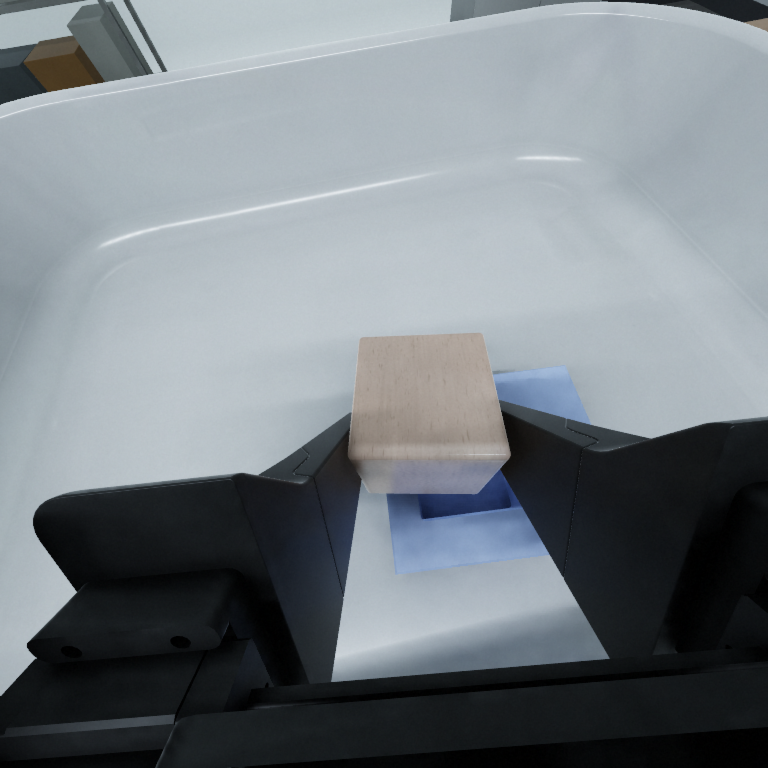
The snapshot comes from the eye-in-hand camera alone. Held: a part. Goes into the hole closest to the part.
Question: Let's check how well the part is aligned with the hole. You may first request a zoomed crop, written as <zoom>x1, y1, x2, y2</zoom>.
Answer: <zoom>300, 280, 680, 660</zoom>
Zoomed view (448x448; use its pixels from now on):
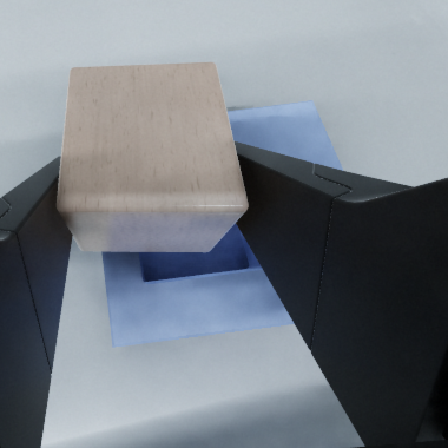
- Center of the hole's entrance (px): [193, 207]
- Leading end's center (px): [141, 189]
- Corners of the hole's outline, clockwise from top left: [123, 155], [236, 141], [276, 267], [143, 285]
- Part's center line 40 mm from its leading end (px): [144, 135]
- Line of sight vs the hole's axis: 16°
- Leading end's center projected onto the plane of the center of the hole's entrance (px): [139, 196]
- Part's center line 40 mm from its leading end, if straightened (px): [149, 156]

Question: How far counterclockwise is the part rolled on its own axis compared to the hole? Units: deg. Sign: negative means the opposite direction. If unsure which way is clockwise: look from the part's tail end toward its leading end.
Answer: -8

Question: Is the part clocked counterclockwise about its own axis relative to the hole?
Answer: No

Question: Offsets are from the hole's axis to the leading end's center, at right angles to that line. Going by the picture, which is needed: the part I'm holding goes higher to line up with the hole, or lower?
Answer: lower

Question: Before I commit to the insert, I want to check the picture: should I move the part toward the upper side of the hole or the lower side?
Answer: Move it toward the lower side in the picture.

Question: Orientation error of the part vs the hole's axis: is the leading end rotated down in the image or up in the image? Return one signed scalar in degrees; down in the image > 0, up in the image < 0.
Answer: 9

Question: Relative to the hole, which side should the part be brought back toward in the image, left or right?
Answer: Right

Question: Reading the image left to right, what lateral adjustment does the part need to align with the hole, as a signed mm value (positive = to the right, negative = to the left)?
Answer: +22 mm

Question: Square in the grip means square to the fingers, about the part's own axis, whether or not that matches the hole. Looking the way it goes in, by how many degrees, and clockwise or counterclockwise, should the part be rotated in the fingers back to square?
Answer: It should be rotated 6° counterclockwise back to square.
